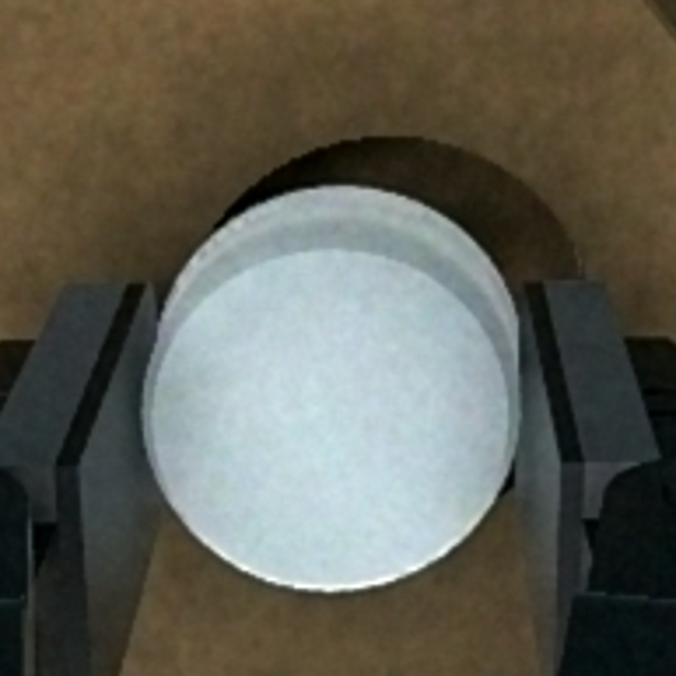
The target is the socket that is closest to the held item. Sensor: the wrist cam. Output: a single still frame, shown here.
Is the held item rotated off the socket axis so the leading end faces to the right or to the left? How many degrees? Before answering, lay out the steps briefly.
Leading end at (341, 359)
10 mm back along its center line: (337, 396)
If it were straight, that would be at (340, 397)
The difference has a component of 2.4 px to the left
At about 12.4 px/mm, that's 2.4 / 12.4 = 0.2 mm
Its back end leans asin(0.2 / 10) = 1° that way, so its leading end points to the right
Final answer: 1° right
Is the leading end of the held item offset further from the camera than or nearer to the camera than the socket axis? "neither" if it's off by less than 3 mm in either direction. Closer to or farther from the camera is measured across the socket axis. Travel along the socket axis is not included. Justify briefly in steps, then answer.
Leading end at (341, 359), socket at (388, 337)
Gap along the axis ≈ 1.5 mm
Pushed straight in, it lands at (341, 353)
Its miss has a component of 15.3 px further from the camera
Scale that way ≈ 11.03 px/mm
Offset = 15.3 / 11.03 = 1.4 mm
Final answer: neither
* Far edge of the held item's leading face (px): (343, 528)
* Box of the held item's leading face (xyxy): [160, 183, 521, 527]
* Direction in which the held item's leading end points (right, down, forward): [-0.04, -0.25, 0.97]
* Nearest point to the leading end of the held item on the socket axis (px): (388, 343)
